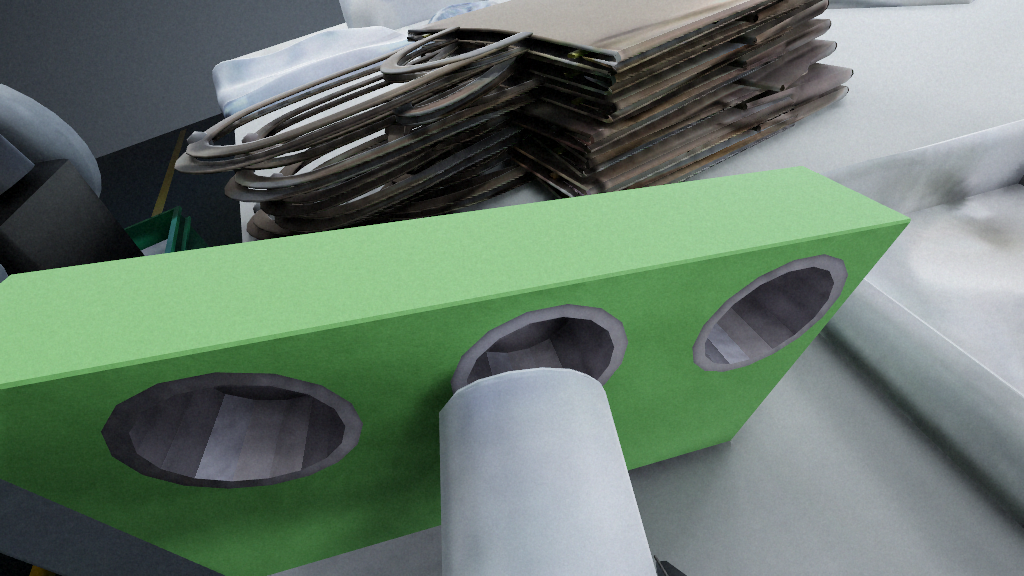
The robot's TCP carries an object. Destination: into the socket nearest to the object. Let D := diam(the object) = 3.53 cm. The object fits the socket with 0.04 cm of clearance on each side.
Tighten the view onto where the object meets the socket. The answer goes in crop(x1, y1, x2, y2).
crop(280, 186, 670, 576)
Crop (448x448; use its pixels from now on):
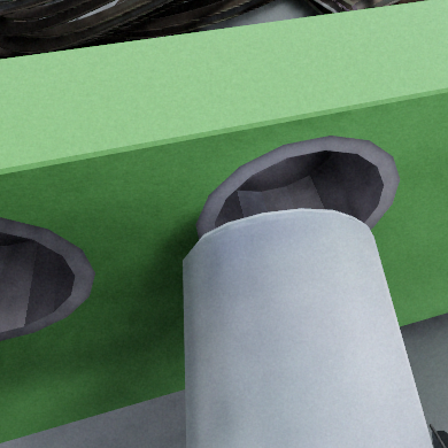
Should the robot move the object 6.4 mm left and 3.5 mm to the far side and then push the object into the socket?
Not yet. That move goes the wrong way. Tilt the object's tail end 10 deg right and 12 deg to the near side, pivoting on its leading end. Move the object 6.4 mm right and 3.5 mm to the far side. Then push it straight in.
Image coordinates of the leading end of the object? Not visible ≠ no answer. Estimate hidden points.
[277, 241]
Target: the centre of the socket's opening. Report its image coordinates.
[301, 213]
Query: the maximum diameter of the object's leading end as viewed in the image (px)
180
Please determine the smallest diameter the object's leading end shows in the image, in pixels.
58
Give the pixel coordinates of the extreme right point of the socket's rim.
[383, 183]
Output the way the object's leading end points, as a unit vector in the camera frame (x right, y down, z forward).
[-0.13, -0.82, 0.56]
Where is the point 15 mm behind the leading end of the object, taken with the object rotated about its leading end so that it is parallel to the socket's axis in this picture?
[302, 318]
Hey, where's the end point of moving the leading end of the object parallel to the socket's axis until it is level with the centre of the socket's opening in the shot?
[269, 215]
